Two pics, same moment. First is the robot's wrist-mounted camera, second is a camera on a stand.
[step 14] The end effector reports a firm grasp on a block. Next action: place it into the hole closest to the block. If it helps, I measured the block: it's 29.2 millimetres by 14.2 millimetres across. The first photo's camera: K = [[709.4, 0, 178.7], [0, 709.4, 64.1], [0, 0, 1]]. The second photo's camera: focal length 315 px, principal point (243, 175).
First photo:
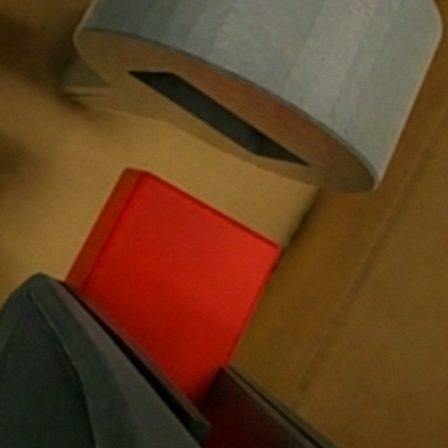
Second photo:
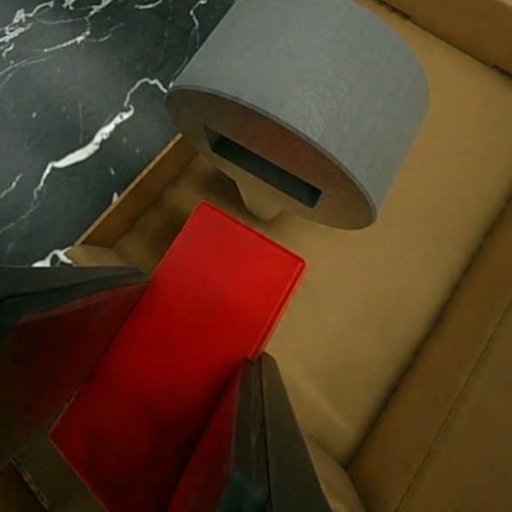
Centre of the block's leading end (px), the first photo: (202, 204)
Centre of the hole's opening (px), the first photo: (218, 118)
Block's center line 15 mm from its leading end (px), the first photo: (164, 282)
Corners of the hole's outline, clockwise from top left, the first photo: (124, 70), (173, 72), (314, 167), (254, 155)
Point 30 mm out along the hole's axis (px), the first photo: (140, 277)
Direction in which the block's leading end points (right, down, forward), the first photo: [0.46, -0.86, 0.23]
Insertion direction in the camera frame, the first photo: [0.45, -0.86, 0.25]
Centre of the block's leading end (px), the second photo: (255, 233)
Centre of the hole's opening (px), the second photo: (260, 169)
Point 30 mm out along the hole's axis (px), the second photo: (194, 275)
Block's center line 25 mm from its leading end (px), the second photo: (200, 326)
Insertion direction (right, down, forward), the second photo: [0.52, -0.82, 0.24]
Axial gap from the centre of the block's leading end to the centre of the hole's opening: 1.41 cm
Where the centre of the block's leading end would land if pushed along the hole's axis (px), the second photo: (283, 186)
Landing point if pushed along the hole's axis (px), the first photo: (236, 135)
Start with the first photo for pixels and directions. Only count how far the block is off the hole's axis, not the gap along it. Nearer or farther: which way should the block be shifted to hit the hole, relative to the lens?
Nearer
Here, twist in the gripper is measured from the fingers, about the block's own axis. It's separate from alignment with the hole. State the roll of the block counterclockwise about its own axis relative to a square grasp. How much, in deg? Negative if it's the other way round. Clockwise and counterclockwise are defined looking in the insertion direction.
+12.0
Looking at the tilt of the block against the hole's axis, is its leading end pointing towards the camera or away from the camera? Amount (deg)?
1.2° towards
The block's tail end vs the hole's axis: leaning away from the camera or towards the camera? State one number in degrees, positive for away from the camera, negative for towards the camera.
+1.2
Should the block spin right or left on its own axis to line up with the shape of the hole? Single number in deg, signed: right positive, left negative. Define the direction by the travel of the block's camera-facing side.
+12.0
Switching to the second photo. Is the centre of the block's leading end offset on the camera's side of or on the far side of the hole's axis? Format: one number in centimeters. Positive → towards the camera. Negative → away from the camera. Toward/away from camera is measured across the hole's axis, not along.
-0.25
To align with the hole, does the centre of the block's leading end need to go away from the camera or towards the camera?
Towards
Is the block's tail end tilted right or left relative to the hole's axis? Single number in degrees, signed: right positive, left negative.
0.0
